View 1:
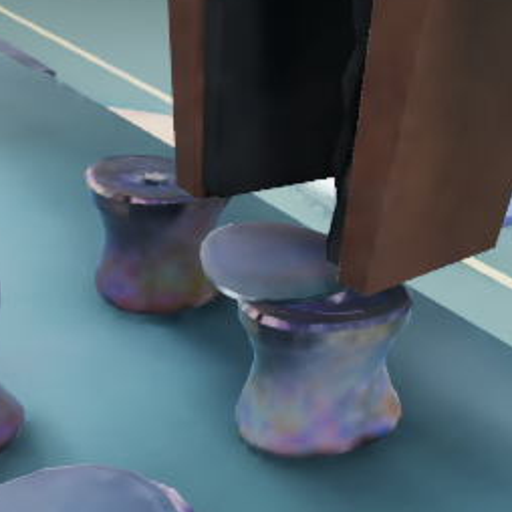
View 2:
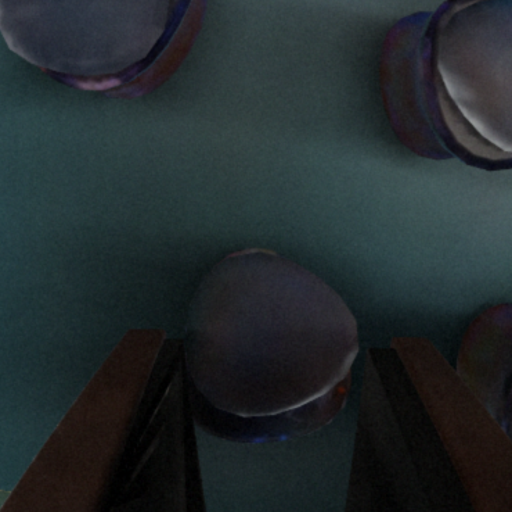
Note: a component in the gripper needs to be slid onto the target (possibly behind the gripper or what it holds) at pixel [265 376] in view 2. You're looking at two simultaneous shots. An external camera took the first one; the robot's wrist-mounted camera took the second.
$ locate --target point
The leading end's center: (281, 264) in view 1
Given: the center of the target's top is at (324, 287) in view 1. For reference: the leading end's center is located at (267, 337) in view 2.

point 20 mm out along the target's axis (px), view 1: (333, 143)
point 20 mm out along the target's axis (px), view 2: (277, 466)
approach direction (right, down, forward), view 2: [-0.08, -0.47, 0.88]
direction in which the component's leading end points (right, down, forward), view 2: [-0.03, -0.46, 0.89]
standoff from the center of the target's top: 6 mm
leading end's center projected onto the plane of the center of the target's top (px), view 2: (264, 320)
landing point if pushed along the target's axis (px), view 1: (280, 304)
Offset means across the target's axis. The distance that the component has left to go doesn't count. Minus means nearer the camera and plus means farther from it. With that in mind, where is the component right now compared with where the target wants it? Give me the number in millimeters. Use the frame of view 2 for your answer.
-8 mm
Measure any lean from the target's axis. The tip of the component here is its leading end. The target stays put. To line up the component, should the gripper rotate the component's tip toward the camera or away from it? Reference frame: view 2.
Rotate the tip 2° toward the camera.
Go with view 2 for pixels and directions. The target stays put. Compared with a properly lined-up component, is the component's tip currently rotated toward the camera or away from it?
The tip is rotated 2° away from the camera.
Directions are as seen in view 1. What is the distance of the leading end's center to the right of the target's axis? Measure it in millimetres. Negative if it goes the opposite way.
-5
